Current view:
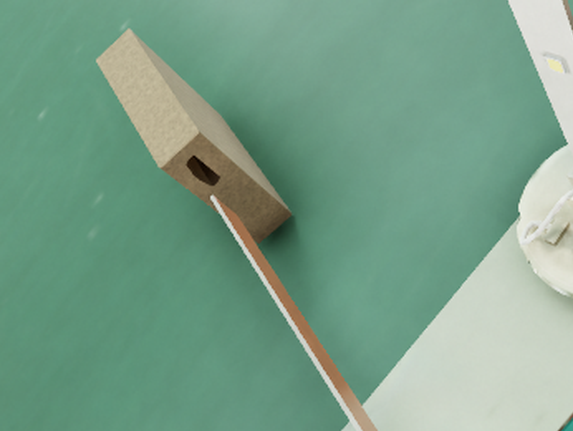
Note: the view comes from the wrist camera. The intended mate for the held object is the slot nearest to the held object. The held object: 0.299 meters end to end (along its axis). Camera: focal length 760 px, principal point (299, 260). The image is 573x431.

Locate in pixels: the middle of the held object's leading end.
(223, 206)
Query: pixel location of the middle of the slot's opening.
(202, 172)
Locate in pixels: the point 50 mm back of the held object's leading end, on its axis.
(310, 351)
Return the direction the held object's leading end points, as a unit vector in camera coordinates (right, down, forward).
[-0.41, -0.62, 0.67]
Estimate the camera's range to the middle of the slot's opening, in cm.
19.9 cm
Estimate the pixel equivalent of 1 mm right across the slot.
3.9
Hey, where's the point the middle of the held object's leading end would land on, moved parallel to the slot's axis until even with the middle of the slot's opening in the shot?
(197, 164)
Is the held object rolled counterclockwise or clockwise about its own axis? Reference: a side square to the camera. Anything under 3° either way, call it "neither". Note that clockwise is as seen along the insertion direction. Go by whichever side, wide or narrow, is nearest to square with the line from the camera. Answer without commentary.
counterclockwise
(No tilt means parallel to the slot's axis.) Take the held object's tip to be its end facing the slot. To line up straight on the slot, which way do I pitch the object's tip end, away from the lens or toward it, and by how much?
Toward the lens, 4.7°
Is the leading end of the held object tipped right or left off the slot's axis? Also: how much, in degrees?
right, 1.3°
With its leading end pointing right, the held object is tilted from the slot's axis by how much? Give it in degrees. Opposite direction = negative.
1.3
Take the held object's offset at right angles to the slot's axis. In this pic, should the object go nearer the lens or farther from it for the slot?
Farther
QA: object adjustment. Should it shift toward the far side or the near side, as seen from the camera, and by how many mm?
Far side, 3 mm
